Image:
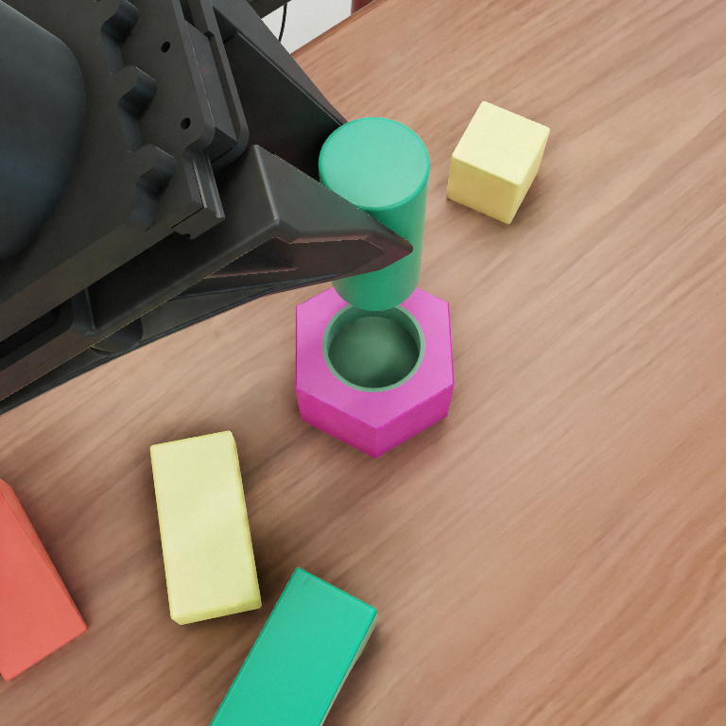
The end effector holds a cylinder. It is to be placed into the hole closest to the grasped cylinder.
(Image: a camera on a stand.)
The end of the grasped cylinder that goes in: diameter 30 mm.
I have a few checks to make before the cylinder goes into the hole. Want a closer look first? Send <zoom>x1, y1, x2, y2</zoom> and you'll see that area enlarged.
<zoom>210, 100, 540, 430</zoom>
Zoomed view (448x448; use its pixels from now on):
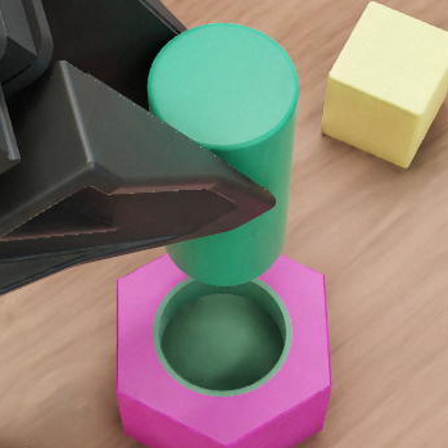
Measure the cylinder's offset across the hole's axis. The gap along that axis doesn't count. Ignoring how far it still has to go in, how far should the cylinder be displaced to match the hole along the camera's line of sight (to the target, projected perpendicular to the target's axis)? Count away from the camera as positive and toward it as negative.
-16 mm
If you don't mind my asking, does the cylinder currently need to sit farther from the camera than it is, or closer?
closer
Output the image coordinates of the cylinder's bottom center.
(223, 231)
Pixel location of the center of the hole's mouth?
(222, 331)
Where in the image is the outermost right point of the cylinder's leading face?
(286, 232)
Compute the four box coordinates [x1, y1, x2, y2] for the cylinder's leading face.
[161, 178, 285, 287]
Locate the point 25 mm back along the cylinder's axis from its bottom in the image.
(225, 177)
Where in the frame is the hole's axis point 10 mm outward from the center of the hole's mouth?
(222, 315)
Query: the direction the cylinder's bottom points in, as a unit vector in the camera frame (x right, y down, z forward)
[0.00, 0.39, 0.92]
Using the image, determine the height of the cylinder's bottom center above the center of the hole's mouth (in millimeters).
24
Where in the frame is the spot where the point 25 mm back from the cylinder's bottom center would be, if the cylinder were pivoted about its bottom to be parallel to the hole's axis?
(224, 178)
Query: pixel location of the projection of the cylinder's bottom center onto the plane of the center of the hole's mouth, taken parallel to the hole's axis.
(223, 275)
